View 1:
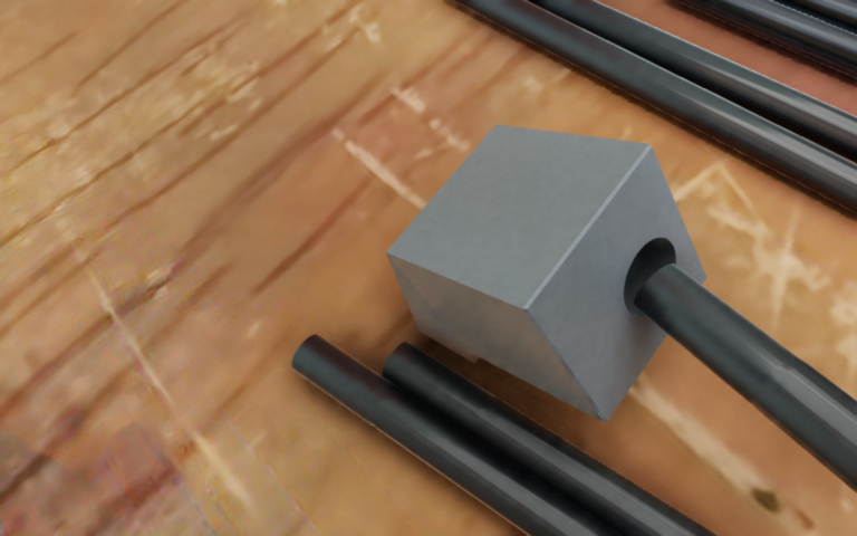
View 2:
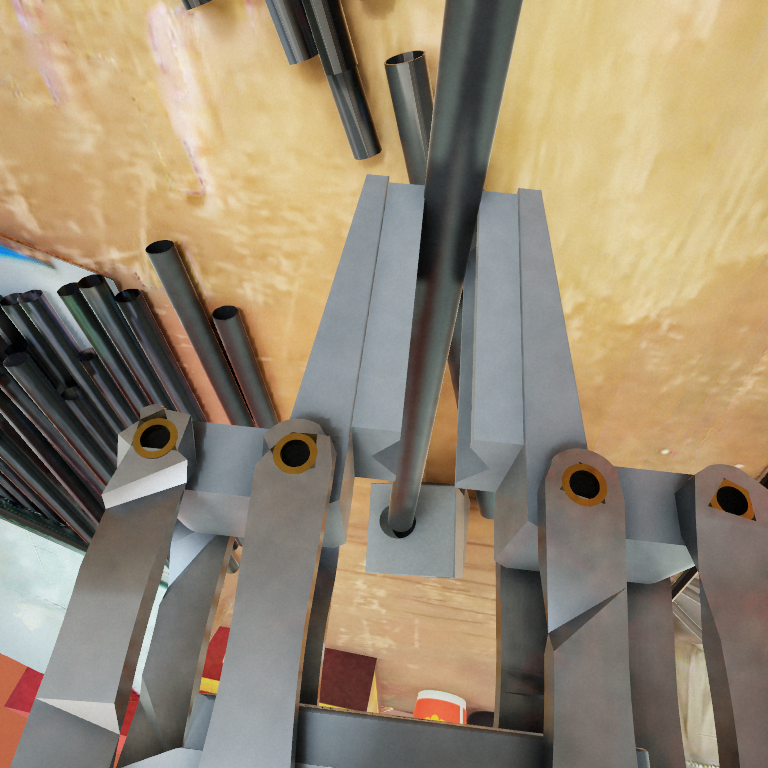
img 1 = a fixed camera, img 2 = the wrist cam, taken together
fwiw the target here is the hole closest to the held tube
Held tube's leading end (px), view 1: [654, 286]
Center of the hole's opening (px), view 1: [650, 277]
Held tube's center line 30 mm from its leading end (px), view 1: [785, 389]
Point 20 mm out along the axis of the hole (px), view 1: [744, 305]
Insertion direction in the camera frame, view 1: [-0.60, -0.25, 0.76]
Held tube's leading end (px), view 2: [400, 521]
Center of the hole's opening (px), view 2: [397, 520]
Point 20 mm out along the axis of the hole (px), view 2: [388, 517]
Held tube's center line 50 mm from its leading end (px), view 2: [407, 472]
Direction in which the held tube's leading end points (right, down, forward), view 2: [-0.03, 0.58, 0.81]
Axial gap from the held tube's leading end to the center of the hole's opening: 2 mm
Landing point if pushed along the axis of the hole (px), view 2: [401, 521]
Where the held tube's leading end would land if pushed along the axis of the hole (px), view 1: [645, 283]
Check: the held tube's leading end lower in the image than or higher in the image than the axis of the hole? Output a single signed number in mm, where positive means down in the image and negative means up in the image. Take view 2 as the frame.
0
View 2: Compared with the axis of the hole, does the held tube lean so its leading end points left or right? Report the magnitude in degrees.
Left, 14.2°
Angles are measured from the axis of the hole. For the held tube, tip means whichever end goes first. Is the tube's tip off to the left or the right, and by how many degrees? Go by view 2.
The left, 14.2°
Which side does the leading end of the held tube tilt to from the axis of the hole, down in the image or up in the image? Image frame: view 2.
Down
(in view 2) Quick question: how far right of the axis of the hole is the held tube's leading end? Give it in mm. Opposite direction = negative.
2
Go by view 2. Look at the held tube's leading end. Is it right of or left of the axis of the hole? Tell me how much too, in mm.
Right, 2 mm
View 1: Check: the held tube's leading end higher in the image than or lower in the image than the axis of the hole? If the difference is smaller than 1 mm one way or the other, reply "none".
Lower
